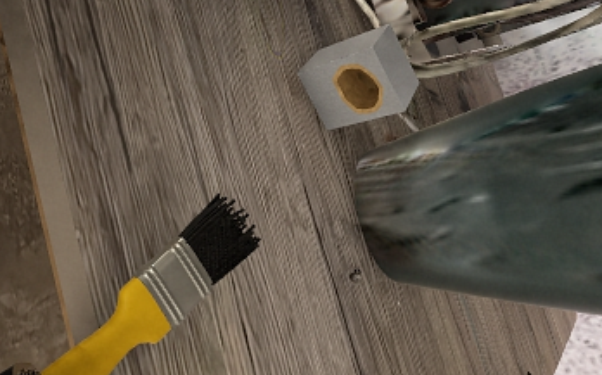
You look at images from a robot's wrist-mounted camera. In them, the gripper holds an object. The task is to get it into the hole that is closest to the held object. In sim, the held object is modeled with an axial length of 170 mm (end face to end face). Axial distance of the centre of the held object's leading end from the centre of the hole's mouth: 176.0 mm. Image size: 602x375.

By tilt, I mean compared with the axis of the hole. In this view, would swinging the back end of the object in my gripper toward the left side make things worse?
Yes

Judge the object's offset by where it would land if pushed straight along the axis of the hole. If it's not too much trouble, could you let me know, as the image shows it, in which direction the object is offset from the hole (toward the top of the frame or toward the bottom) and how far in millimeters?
Toward the top of the frame, 12.1 mm

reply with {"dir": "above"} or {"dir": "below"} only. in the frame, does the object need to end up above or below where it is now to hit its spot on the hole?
{"dir": "below"}

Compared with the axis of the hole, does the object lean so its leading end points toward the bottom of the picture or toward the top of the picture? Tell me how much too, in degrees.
Up, 10°

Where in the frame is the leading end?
(239, 218)

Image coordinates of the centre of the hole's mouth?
(359, 88)

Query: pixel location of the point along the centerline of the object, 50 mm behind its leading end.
(164, 291)

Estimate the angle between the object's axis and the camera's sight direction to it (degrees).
59°

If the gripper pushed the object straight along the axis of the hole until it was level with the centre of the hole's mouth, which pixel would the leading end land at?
(351, 69)
